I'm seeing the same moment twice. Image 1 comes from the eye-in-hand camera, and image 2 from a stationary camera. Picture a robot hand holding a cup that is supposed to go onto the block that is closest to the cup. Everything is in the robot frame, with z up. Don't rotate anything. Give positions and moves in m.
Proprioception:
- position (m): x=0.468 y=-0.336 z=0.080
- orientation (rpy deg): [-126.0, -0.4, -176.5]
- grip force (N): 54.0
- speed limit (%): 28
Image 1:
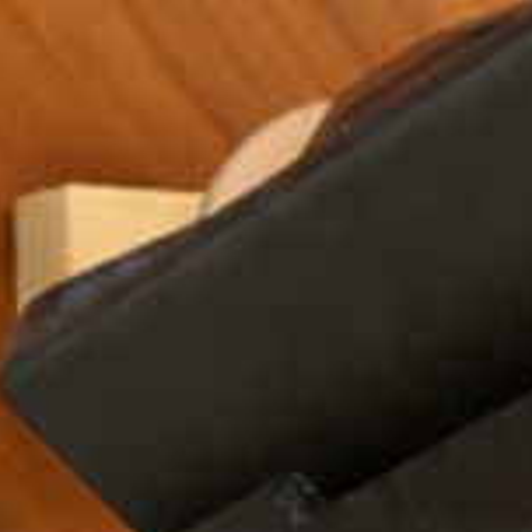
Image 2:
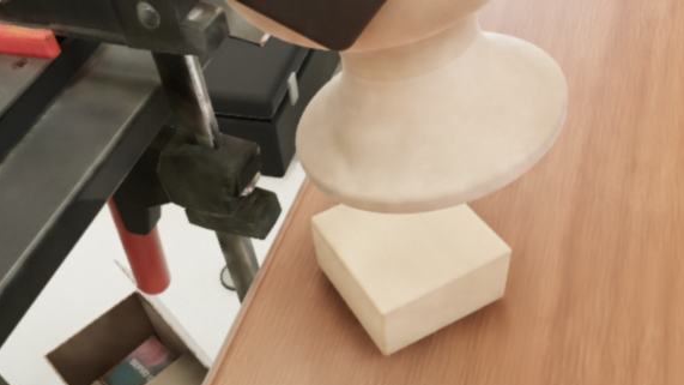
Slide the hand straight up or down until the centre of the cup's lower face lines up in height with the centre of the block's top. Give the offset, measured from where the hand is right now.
x=0.000 y=0.000 z=-0.030
